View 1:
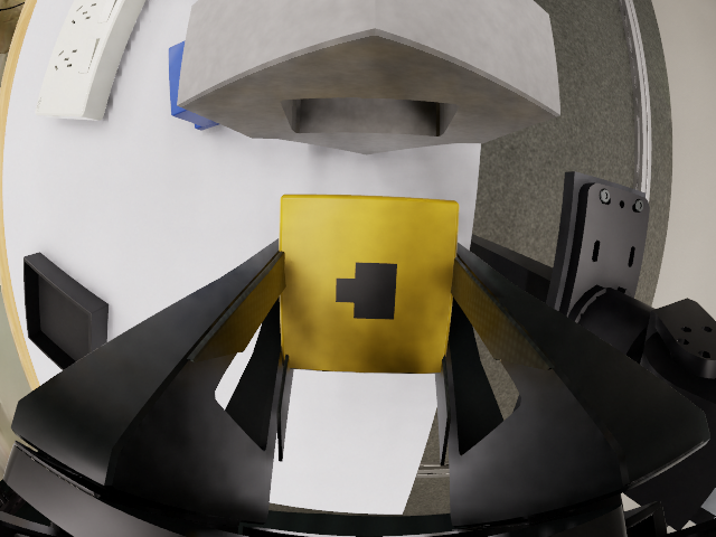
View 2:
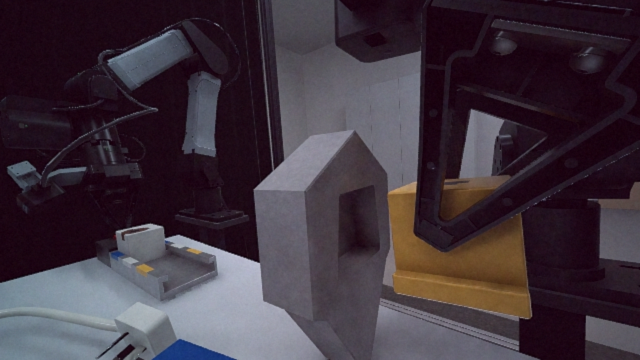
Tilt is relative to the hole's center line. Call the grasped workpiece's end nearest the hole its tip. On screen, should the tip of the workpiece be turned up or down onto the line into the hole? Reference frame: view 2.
up
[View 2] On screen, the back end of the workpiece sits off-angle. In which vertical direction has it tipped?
Up
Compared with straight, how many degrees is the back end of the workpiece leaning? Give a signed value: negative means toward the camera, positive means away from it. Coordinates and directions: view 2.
-2°
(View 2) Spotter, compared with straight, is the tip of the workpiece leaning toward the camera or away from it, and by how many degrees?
Away from the camera, 2°
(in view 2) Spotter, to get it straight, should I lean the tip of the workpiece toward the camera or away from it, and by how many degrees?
Toward the camera, 2°
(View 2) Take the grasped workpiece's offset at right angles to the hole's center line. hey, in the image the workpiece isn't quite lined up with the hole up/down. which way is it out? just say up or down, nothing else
up
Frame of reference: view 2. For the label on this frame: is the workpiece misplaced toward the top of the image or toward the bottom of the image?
Top
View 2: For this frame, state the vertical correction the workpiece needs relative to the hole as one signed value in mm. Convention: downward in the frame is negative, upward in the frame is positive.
-2 mm
